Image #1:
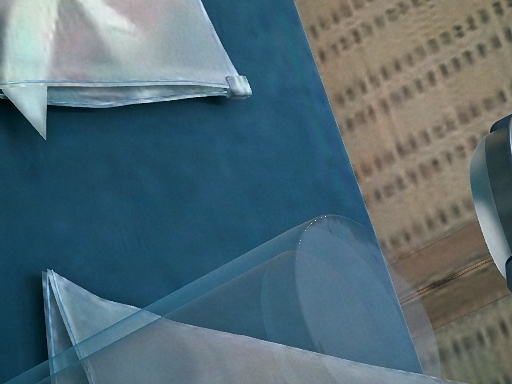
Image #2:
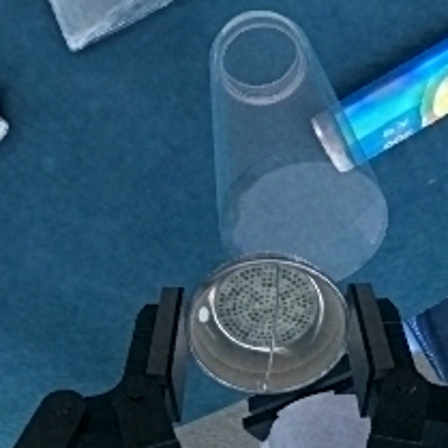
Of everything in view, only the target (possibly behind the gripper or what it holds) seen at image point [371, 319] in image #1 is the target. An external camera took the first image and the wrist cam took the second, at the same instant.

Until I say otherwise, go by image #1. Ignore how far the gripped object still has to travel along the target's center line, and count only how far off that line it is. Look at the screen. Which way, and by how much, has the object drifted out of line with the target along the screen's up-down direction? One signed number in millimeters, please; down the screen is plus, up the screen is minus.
-10.3 mm
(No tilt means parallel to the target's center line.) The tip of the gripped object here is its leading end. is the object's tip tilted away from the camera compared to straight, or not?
no
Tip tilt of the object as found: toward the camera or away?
As found, the tip is tilted 13.8° toward the camera.
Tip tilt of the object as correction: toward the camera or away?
As correction, the tip should be tilted 13.8° away from the camera.
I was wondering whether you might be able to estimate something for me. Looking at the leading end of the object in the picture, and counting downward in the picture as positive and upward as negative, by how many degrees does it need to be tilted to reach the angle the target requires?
+9.7°
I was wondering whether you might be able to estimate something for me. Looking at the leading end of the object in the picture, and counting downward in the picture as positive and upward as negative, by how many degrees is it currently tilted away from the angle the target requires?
-9.7°
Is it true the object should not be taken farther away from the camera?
Yes
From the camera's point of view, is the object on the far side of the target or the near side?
The far side
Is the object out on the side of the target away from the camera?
Yes
